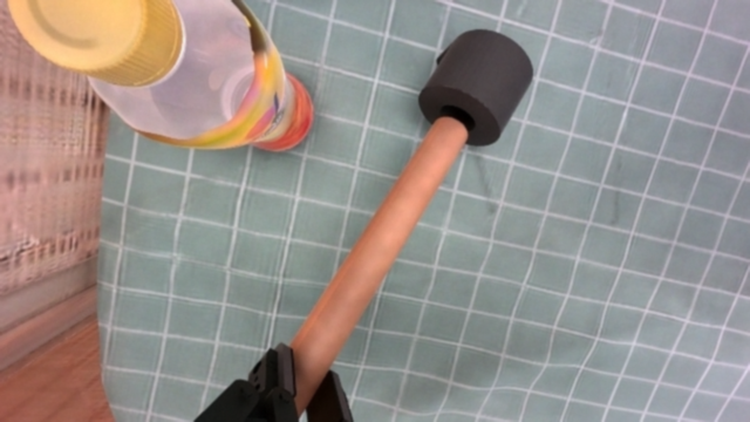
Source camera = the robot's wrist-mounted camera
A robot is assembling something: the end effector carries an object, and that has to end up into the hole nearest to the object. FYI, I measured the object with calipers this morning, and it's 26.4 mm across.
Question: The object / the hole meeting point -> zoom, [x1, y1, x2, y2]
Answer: [360, 60, 550, 250]
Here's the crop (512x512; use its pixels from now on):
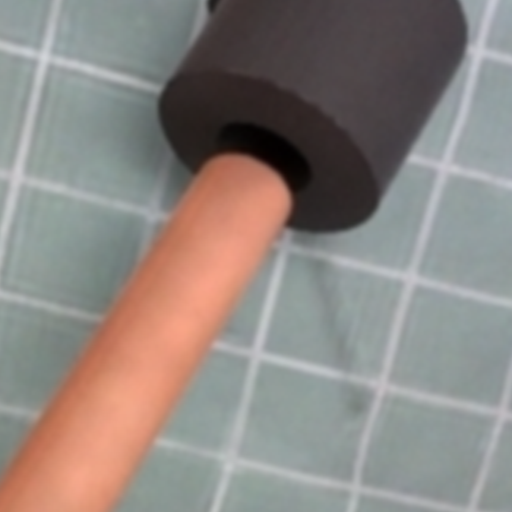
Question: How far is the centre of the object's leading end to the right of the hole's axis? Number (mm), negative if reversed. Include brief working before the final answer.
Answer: Leading end at (250, 184), hole at (262, 158)
Gap along the axis ≈ 8.3 mm
Pushed straight in, it lands at (265, 160)
Its miss has a component of 2.8 px right
Scale that way ≈ 3.74 px/mm
Offset = 2.8 / 3.74 = 0.7 mm
Answer: +0.7
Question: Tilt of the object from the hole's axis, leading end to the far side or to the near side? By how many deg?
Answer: 8 degrees to the far side
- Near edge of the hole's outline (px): (278, 133)
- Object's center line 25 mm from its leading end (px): (206, 255)
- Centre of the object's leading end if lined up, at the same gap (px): (247, 183)
